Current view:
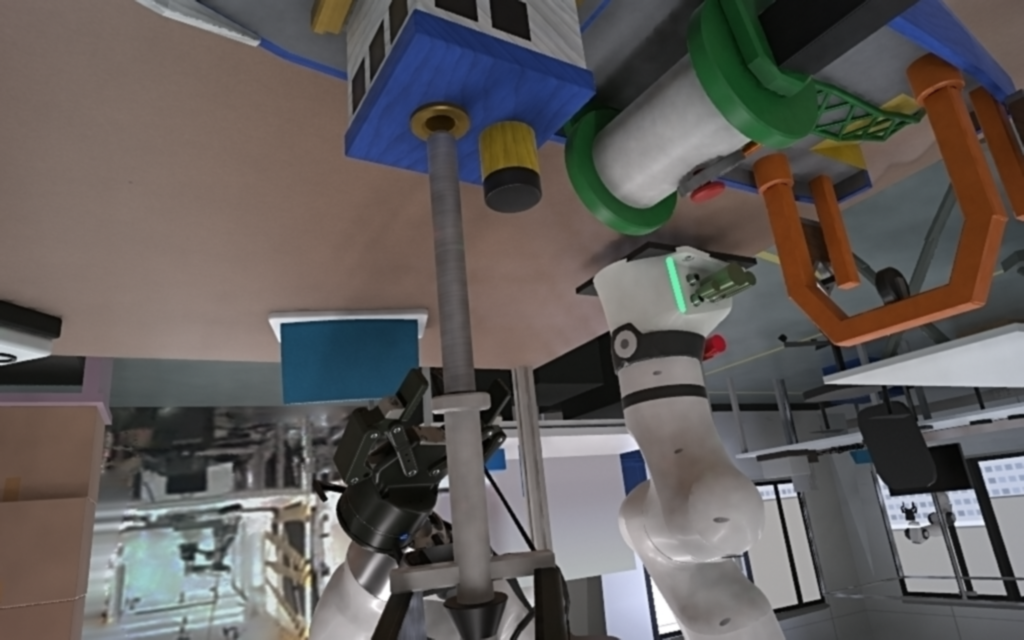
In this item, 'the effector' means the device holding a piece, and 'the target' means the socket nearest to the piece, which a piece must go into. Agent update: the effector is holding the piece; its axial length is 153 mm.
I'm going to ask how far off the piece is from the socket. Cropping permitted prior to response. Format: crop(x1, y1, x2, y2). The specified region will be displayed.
crop(360, 60, 510, 210)
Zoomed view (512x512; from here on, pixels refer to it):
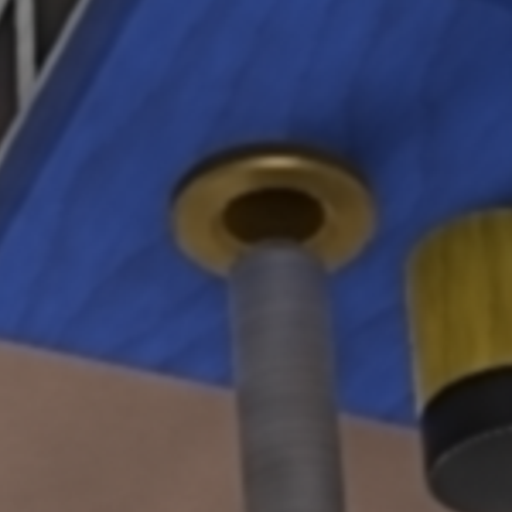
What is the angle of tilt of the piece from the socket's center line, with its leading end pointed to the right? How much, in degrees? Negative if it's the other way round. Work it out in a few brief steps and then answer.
Leading end at [275, 251]
10 mm back along its center line: [284, 367]
If it were straight, that would be at [283, 359]
The difference has a component of 0.1 px to the right
At about 12.63 px/mm, that's 0.1 / 12.63 = 0.0 mm
Its back end leans asin(0.0 / 10) = 0° that way
So: 0
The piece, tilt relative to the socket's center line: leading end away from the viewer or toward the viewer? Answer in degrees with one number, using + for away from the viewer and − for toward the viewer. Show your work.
If it were straight, the piece would be seen about 55° from end-on
It's seen about 63° from end-on
Its back end leans 63 - 55 = 8° away from the viewer, so its leading end points toward the viewer
So: -8
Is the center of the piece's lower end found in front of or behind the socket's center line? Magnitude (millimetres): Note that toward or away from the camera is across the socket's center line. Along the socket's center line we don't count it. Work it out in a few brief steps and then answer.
Leading end at [275, 251], socket at [274, 227]
Gap along the axis ≈ 4.5 mm
Pushed straight in, it lands at [271, 204]
Its miss has a component of 23.0 px toward the viewer
Scale that way ≈ 7.45 px/mm
Offset = 23.0 / 7.45 = 3.1 mm
So: In front, 3.1 mm
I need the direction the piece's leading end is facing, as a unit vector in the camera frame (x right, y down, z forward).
[-0.09, -0.98, 0.18]
